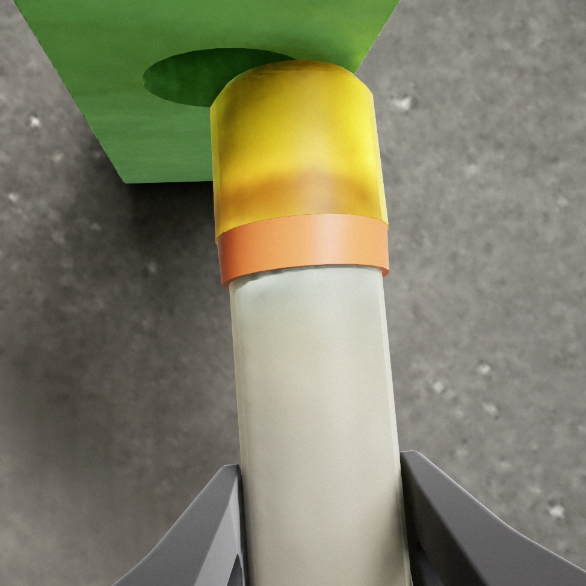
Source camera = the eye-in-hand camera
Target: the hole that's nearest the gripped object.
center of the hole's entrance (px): [227, 81]
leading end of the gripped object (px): [290, 93]
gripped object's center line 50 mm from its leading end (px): [313, 382]
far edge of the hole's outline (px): [232, 107]
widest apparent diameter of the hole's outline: 170 px
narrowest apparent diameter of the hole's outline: 59 px
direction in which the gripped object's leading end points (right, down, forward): [-0.08, -0.99, 0.12]
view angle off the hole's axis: 71°
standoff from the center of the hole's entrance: 4.1 mm
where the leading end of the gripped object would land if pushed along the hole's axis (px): [288, 69]
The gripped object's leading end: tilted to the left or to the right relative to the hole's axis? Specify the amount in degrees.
left, 1°
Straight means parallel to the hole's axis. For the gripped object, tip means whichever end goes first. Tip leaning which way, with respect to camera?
Away from the camera.
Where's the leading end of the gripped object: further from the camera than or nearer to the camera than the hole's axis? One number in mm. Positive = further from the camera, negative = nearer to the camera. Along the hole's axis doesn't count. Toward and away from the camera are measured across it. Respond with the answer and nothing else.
-4.3
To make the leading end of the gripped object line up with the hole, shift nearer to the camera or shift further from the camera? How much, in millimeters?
further, 4.3 mm
